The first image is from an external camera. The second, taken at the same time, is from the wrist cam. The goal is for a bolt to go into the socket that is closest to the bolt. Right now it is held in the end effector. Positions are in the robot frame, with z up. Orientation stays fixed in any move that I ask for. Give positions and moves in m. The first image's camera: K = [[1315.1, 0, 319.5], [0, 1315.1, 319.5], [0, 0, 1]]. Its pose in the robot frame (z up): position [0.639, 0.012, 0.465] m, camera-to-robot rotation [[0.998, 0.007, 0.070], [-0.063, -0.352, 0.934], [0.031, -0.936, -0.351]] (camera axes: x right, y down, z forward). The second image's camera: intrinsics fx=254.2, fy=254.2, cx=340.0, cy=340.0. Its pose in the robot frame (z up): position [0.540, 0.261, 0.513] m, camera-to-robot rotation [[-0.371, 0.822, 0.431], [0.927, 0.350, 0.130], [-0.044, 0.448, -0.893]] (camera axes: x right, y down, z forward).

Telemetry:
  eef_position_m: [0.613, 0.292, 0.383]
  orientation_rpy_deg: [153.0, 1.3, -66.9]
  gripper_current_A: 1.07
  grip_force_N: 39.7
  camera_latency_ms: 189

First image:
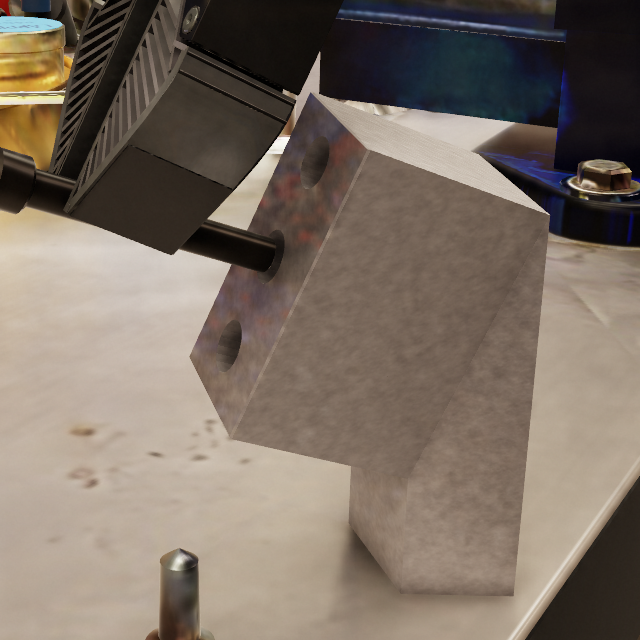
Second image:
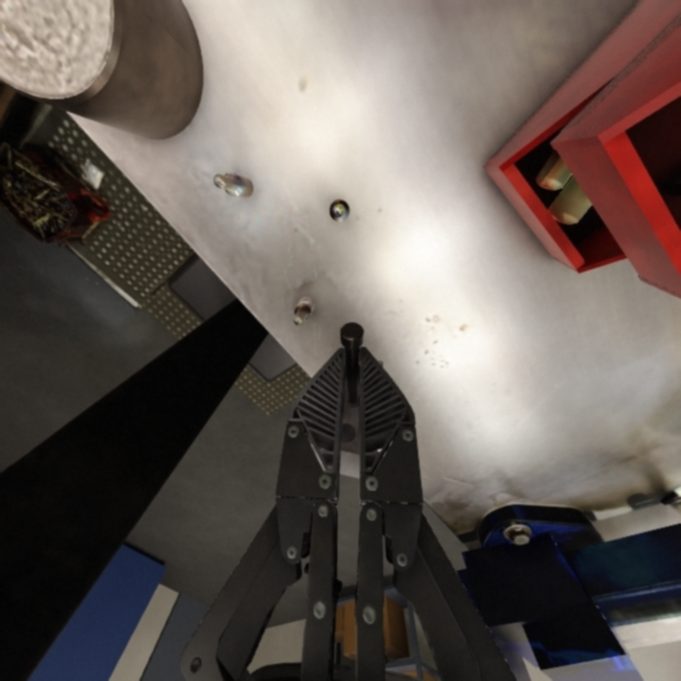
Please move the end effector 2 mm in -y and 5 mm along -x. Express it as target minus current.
[-0.005, -0.002, 0.000]

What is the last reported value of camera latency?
189 ms

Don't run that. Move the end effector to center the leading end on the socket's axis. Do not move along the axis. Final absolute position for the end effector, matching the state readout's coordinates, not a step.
[0.613, 0.292, 0.383]
